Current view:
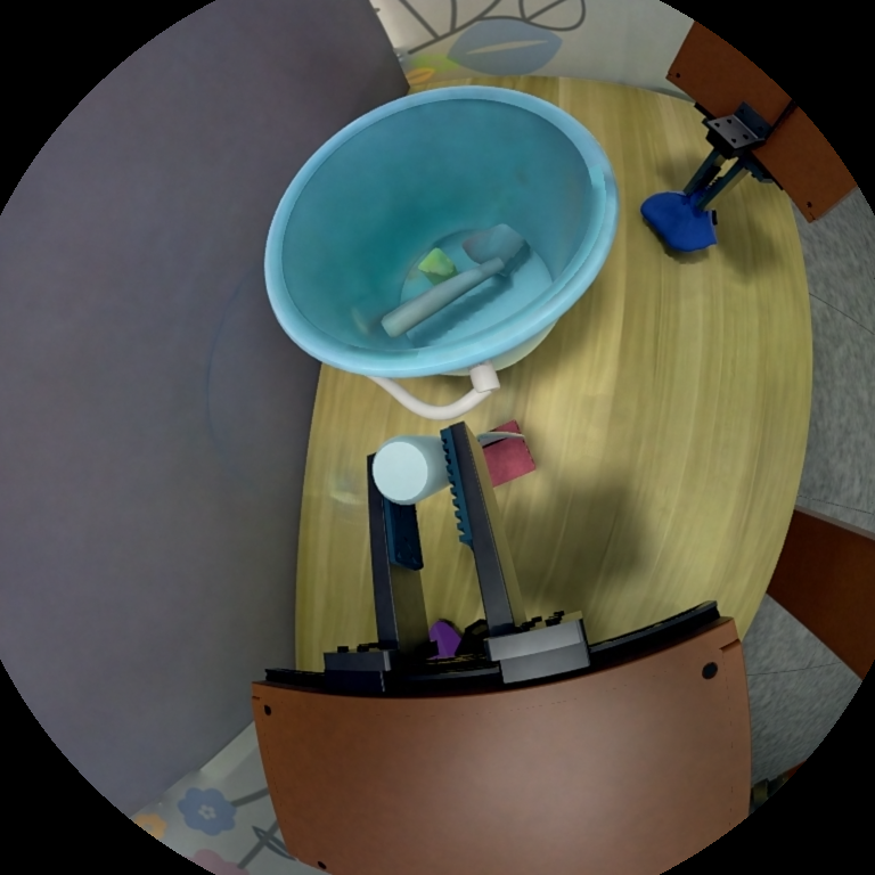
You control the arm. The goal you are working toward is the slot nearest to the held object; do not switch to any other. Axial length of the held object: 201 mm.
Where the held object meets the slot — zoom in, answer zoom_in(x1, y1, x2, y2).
zoom_in(410, 370, 530, 490)
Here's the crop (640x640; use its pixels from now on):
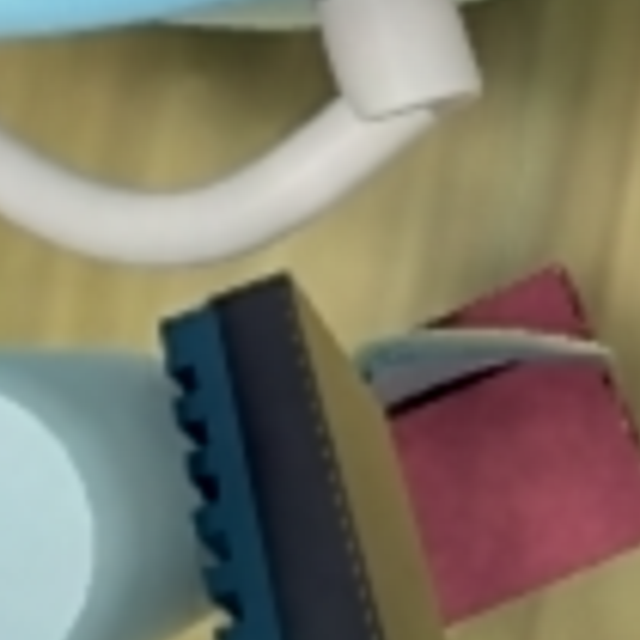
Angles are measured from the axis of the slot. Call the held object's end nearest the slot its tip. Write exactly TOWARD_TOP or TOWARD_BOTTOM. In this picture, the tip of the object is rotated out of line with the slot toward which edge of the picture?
TOWARD_BOTTOM
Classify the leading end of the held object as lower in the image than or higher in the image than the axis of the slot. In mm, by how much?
Higher, 0.7 mm
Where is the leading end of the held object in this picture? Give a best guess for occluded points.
(404, 393)
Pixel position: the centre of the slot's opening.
(395, 396)
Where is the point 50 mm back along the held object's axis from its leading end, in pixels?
(351, 398)
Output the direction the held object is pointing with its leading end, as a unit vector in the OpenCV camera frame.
[0.28, 0.00, 0.96]
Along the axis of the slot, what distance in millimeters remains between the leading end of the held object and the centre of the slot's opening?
Hard to tell from nearly end-on: about 0 to 28 mm. A look from the side would help.
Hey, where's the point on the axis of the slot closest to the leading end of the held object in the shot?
(394, 397)
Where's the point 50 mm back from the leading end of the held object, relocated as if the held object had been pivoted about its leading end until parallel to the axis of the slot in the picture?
(351, 411)
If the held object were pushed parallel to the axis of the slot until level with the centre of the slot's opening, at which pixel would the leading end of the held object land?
(404, 392)
